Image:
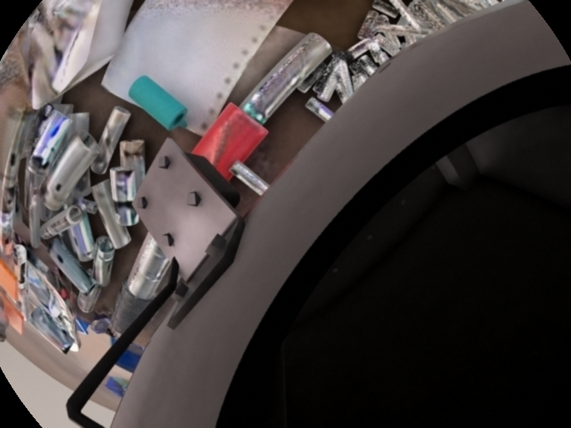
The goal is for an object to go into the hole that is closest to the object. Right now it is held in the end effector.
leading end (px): [233, 165]
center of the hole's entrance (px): [178, 119]
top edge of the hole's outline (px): [183, 113]
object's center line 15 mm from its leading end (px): [251, 179]
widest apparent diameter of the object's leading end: 14 px
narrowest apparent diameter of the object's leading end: 0 px
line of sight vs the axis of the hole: 73°
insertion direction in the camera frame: [-0.73, -0.60, -0.33]
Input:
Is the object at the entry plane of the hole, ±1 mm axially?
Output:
no
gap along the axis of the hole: 47 mm
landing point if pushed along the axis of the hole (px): [179, 120]
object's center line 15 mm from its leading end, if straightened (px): [251, 179]
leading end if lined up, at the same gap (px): [233, 165]
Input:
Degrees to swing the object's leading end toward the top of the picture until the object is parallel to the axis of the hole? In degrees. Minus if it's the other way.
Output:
1
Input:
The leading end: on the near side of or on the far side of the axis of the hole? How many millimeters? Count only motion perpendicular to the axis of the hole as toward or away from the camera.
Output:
Can't tell exactly from this view: somewhere between 0 mm and 10 mm to the far side. I'd look again from closer, or from another side.
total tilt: 1°
